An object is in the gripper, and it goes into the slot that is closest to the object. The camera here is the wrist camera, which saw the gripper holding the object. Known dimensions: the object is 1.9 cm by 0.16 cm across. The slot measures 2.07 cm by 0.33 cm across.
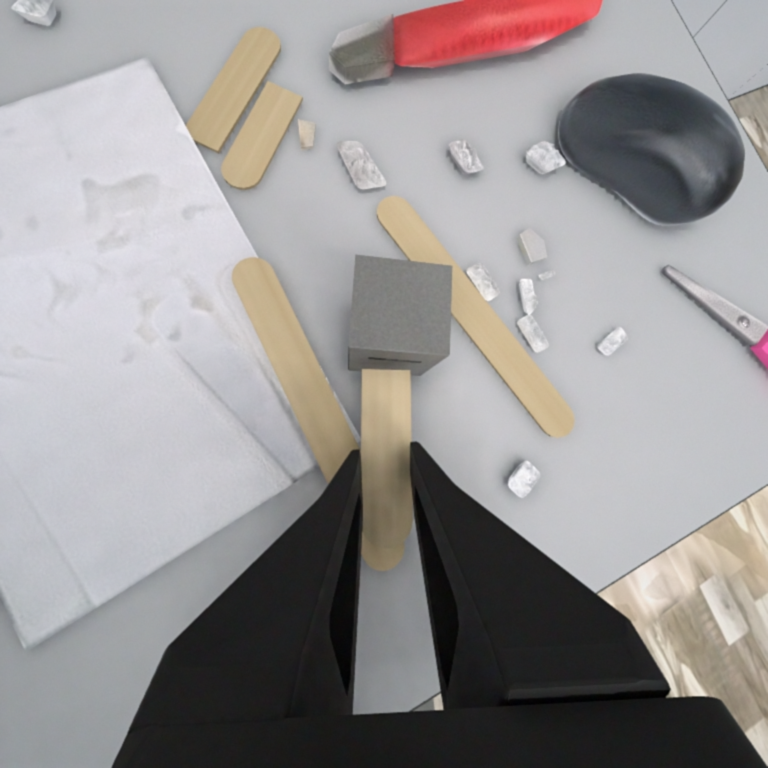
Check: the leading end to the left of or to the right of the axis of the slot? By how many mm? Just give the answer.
3.2 mm left
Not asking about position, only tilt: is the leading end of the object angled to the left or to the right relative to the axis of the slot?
left
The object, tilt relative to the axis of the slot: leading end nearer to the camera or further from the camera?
further
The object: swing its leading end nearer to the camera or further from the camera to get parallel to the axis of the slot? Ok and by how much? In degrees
1.8° nearer
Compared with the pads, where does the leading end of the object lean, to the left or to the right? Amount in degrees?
2.7° right
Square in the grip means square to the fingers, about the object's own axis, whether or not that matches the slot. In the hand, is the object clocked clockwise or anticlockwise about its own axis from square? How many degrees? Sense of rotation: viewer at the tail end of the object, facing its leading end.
7.2° clockwise
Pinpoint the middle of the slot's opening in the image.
(395, 360)
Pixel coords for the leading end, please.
(386, 370)
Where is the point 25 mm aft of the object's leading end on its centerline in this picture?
(386, 434)
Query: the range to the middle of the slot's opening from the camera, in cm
12.2 cm
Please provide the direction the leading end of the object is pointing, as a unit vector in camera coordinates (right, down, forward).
[0.00, -0.98, 0.17]
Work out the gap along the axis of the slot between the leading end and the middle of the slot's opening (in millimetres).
3.6
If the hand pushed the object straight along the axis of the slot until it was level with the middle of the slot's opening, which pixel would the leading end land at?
(386, 361)
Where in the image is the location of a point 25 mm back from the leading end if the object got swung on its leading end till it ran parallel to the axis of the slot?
(382, 434)
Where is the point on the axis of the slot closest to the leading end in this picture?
(394, 369)
